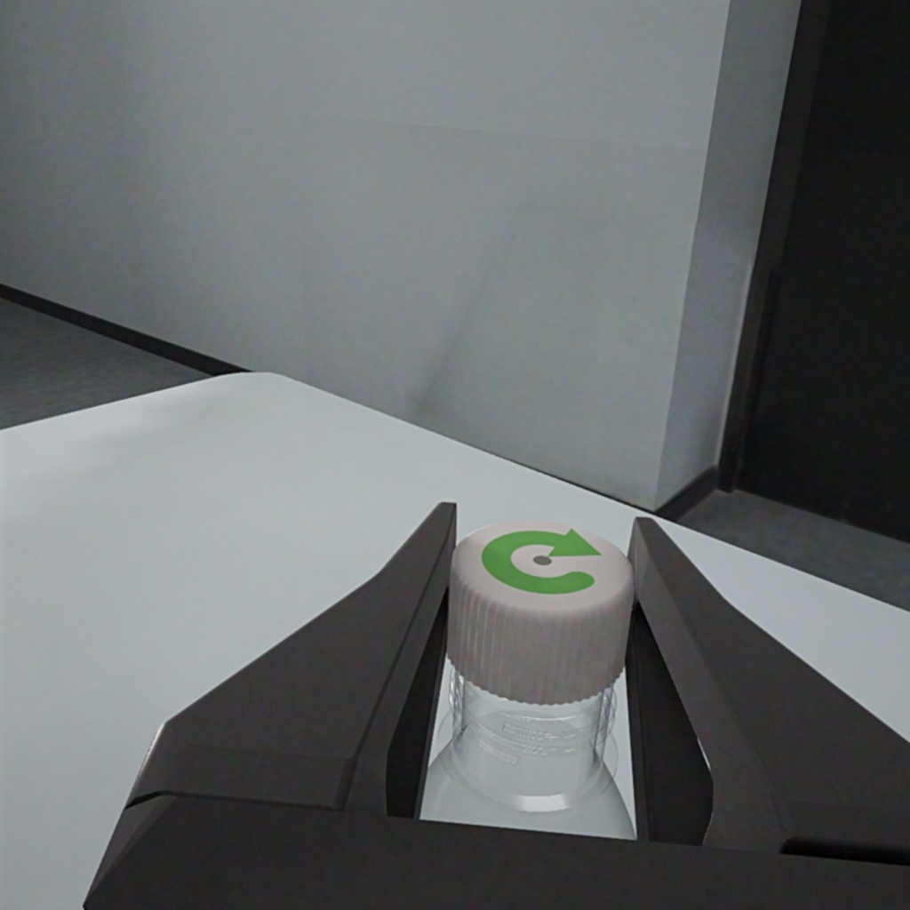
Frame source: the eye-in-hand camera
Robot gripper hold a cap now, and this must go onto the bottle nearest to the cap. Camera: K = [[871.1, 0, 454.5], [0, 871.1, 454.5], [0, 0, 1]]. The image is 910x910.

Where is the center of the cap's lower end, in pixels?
(534, 644)
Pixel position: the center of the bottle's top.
(534, 668)
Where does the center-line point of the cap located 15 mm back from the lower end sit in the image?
(541, 570)
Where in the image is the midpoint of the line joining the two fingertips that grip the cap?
(542, 538)
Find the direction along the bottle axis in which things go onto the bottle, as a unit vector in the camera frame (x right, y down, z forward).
[-0.04, 0.92, 0.40]
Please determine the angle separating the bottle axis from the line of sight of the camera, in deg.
53°
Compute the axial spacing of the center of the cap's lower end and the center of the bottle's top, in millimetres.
4 mm
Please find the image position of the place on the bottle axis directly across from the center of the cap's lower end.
(536, 650)
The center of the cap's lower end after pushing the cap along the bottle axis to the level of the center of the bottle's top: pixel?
(532, 662)
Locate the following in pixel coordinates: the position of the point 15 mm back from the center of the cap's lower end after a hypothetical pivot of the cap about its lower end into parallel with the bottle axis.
(541, 570)
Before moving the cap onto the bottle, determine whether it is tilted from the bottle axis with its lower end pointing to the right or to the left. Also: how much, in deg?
0°
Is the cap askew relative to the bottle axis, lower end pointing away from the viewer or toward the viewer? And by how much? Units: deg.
0°
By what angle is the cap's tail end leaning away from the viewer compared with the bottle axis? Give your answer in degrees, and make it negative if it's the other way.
0
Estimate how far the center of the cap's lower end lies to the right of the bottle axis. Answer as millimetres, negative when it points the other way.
0
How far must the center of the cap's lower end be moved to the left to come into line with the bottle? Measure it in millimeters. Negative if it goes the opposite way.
0
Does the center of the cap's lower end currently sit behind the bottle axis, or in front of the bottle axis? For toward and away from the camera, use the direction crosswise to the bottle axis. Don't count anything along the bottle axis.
behind
